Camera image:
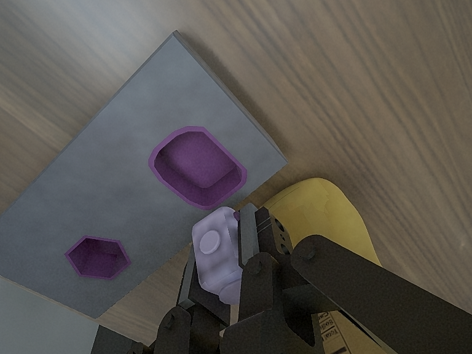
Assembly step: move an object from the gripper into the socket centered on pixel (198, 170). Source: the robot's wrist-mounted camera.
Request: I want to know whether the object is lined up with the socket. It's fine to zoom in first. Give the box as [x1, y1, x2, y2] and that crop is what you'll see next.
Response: [120, 60, 370, 310]
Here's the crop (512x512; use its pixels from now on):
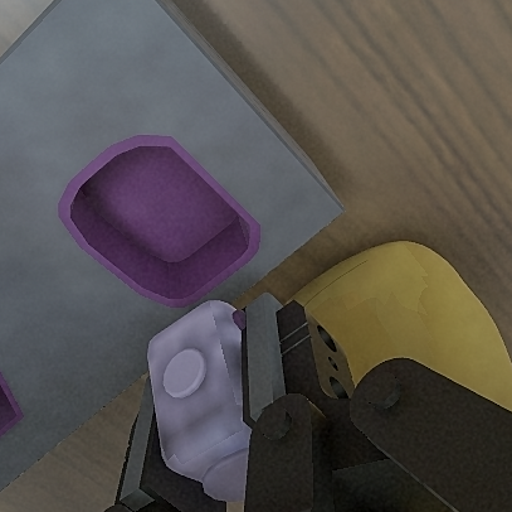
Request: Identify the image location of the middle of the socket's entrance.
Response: (161, 226)
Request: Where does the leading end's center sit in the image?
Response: (220, 340)
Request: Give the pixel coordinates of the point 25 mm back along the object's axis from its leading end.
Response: (243, 435)
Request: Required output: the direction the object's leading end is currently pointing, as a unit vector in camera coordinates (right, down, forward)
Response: [-0.21, -0.65, 0.73]
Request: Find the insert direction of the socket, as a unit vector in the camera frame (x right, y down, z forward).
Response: [-0.14, -0.47, 0.87]
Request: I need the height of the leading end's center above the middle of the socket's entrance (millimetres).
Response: 13.6 mm
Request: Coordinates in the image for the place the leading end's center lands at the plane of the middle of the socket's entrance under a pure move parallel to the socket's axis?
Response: (214, 307)
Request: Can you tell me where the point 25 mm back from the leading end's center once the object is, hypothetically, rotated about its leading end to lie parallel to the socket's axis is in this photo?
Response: (234, 419)
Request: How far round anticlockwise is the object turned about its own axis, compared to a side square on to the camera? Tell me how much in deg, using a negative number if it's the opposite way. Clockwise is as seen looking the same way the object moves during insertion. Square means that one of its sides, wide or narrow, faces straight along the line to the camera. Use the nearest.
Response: 31
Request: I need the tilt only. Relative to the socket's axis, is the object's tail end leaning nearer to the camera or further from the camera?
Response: further
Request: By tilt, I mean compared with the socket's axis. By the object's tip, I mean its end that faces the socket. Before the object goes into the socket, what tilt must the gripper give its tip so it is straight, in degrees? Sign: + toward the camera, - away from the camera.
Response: -13°
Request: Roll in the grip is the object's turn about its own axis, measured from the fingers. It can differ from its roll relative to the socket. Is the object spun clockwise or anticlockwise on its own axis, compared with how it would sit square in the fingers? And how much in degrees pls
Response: 0°
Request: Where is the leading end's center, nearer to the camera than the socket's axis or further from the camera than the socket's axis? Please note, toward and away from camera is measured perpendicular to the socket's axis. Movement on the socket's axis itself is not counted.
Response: further
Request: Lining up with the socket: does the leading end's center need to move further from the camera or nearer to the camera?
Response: nearer
